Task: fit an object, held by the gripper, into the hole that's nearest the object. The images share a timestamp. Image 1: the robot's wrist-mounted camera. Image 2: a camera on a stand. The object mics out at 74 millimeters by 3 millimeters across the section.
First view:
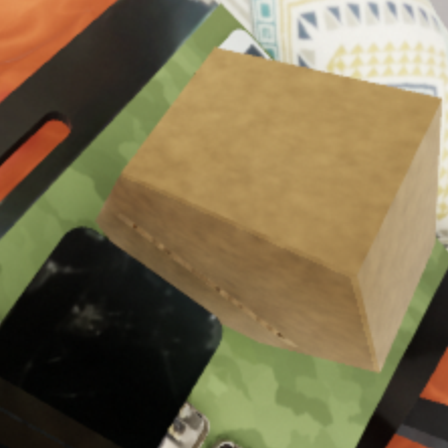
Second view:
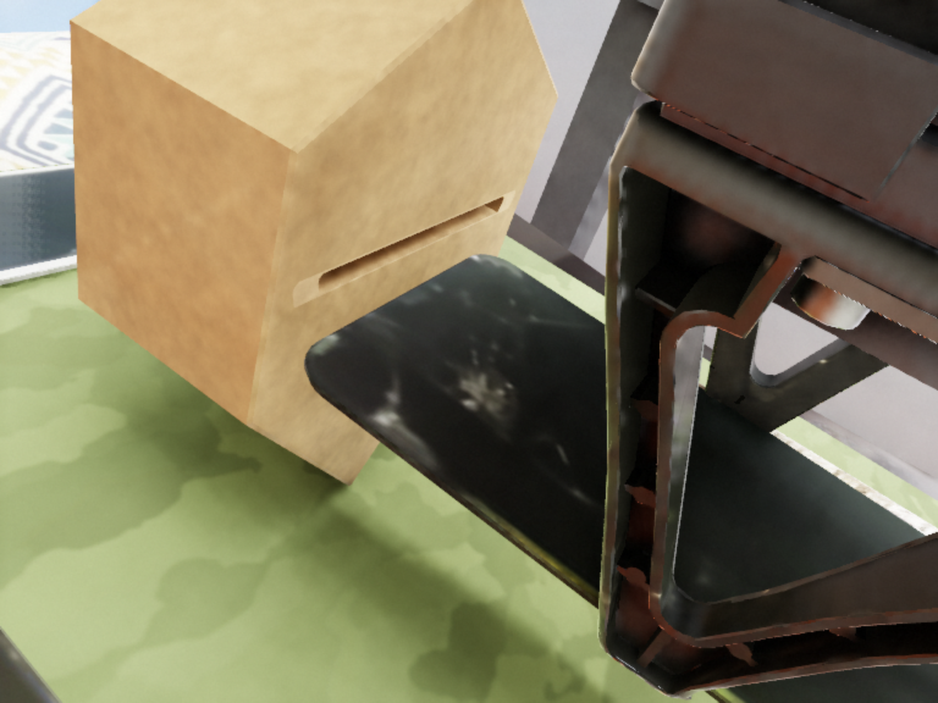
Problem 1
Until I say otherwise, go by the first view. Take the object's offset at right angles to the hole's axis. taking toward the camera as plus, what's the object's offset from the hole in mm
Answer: +2 mm
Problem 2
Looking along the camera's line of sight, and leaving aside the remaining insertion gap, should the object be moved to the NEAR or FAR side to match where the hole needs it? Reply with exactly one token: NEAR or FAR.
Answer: FAR
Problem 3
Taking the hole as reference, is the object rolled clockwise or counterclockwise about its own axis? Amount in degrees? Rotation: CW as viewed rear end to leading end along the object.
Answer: 0°
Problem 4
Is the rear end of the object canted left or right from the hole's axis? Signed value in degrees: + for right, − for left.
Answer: 0
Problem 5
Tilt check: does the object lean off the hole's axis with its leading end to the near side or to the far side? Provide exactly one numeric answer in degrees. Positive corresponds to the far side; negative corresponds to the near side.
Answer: -4
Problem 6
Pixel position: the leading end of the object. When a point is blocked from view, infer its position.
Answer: (156, 274)
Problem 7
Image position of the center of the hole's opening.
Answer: (211, 284)
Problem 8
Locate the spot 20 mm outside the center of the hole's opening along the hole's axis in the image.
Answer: (184, 328)
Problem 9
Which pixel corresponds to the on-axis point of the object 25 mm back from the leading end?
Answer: (120, 329)
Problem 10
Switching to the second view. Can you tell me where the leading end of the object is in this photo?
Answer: (404, 295)
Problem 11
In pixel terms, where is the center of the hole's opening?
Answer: (427, 237)
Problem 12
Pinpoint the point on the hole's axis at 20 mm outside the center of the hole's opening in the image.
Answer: (497, 278)
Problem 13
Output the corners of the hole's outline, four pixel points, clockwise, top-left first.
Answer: (319, 274), (504, 195), (498, 211), (315, 296)
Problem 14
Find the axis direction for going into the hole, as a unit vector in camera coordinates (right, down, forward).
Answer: [-0.81, -0.51, 0.27]
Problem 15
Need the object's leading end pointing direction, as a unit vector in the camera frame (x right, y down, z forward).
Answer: [-0.80, -0.56, 0.22]
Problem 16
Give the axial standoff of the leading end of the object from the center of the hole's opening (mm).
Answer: 9 mm
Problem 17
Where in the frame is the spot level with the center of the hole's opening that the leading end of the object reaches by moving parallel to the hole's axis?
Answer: (373, 276)
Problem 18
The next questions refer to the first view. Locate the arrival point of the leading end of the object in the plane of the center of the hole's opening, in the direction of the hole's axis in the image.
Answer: (168, 256)
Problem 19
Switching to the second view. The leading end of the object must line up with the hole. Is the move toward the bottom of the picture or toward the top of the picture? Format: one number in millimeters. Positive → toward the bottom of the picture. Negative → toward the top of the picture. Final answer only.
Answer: -14
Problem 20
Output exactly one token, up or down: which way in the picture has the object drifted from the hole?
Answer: down
